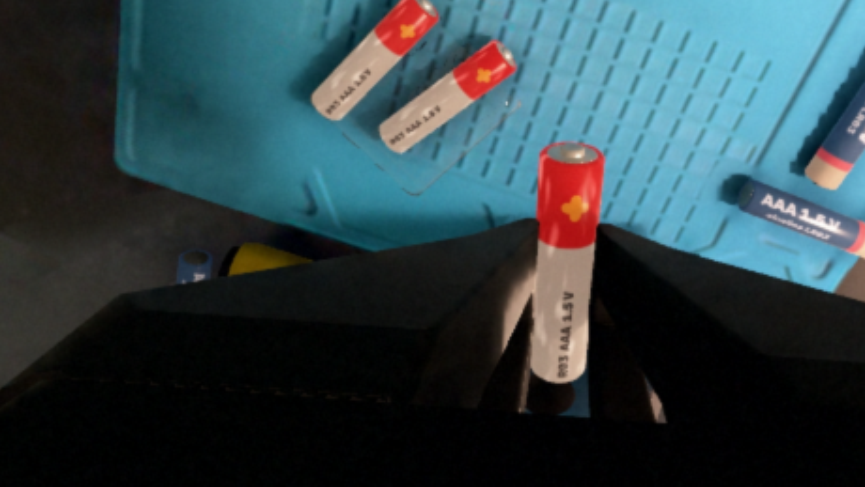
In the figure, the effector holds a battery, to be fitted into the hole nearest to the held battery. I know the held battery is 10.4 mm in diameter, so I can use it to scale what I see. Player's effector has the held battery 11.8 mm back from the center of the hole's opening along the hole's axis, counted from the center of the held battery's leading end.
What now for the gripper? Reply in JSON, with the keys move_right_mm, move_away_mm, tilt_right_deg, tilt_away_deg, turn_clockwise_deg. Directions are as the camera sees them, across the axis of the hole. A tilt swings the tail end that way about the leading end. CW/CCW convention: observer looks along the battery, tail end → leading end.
{"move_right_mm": -1.7, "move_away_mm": 4.7, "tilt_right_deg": 0, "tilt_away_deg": 0, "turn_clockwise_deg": 0}

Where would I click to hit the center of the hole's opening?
[546, 393]

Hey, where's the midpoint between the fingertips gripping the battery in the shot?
[564, 255]

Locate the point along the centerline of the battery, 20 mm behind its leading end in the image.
[563, 275]

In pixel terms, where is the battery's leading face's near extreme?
[556, 385]

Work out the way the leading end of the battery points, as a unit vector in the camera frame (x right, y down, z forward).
[-0.04, 0.91, 0.41]

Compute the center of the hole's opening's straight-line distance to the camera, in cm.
13.0 cm

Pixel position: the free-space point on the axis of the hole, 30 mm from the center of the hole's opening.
[554, 268]

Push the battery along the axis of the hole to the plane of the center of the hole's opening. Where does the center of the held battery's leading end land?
[554, 411]
